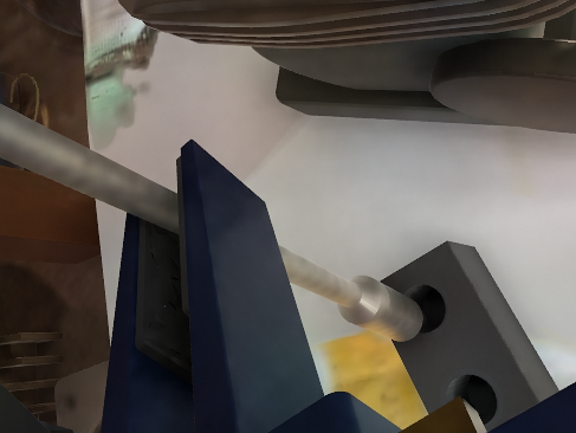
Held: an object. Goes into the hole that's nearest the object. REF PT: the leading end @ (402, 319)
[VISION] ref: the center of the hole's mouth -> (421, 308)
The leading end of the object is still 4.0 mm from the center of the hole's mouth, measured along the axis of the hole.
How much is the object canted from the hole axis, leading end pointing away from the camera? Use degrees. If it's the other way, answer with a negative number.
-1

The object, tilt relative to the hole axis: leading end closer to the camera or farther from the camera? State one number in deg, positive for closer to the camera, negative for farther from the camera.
1

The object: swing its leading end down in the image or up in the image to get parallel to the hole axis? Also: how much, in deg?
12° up

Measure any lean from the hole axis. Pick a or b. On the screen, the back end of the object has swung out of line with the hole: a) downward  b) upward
b

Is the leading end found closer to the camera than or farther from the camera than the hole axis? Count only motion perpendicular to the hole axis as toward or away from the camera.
Farther

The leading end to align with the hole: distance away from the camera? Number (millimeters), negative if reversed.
-7

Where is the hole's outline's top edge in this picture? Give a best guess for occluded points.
(419, 284)

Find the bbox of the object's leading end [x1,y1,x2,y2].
[381, 297, 423, 341]

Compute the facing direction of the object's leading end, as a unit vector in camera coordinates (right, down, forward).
[0.56, 0.31, 0.77]

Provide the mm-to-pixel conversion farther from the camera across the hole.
2.5

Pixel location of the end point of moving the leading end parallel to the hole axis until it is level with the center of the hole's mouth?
(406, 319)

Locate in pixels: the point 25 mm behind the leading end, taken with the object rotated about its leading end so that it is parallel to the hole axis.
(374, 321)
